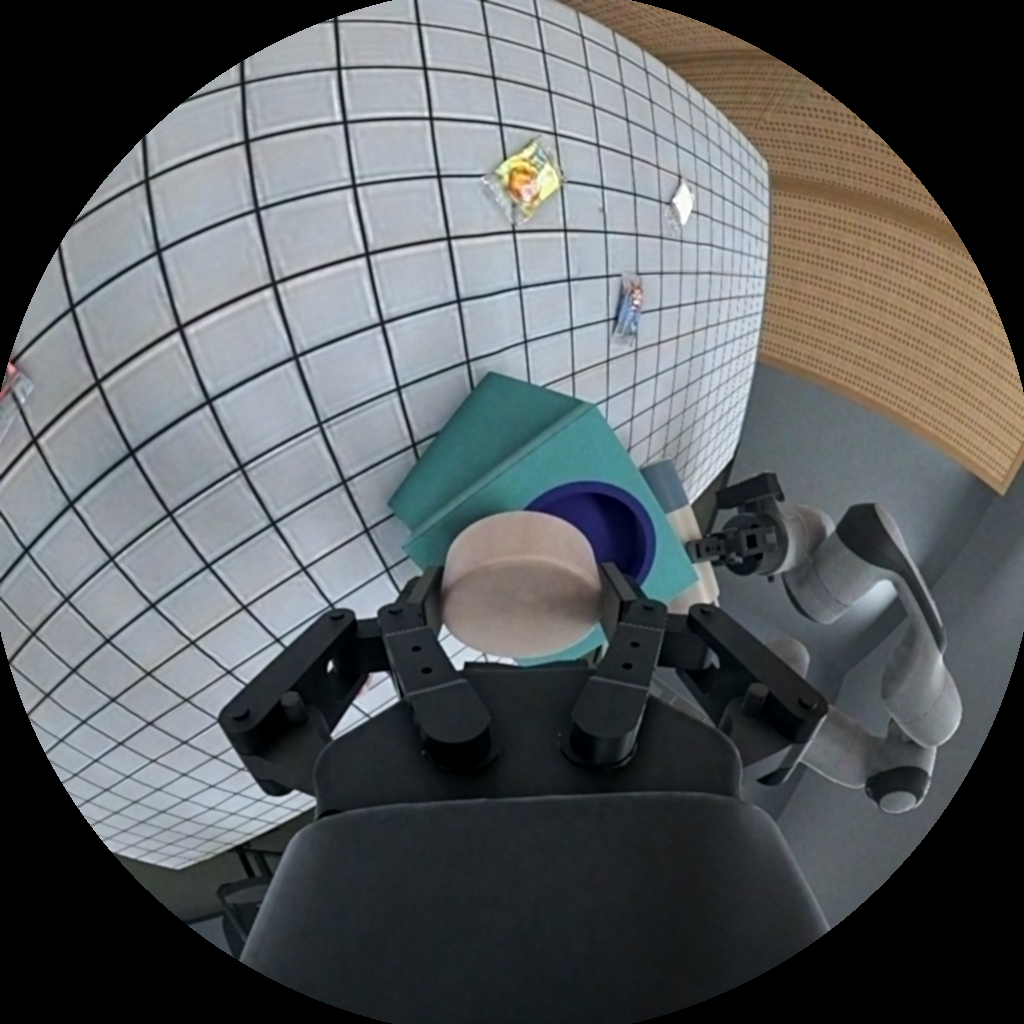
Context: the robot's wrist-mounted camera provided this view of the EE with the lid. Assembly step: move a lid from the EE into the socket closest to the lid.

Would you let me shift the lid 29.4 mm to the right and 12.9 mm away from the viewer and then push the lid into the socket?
No. Swing the lid's rear end 4.2° to the right and 15.5° toward the viewer, pivoting on its leading end. Then make that move, and guide it straight in.
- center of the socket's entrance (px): [582, 556]
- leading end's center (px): [520, 570]
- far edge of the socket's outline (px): [592, 609]
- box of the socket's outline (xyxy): [515, 492, 646, 611]
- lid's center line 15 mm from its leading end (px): [521, 596]
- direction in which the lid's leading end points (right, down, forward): [-0.01, -0.59, 0.80]
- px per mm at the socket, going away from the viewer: 1.8
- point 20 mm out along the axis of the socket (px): [591, 577]
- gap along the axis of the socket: 21.0 mm
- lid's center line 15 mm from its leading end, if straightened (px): [521, 588]
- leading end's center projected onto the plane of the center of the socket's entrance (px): [519, 548]
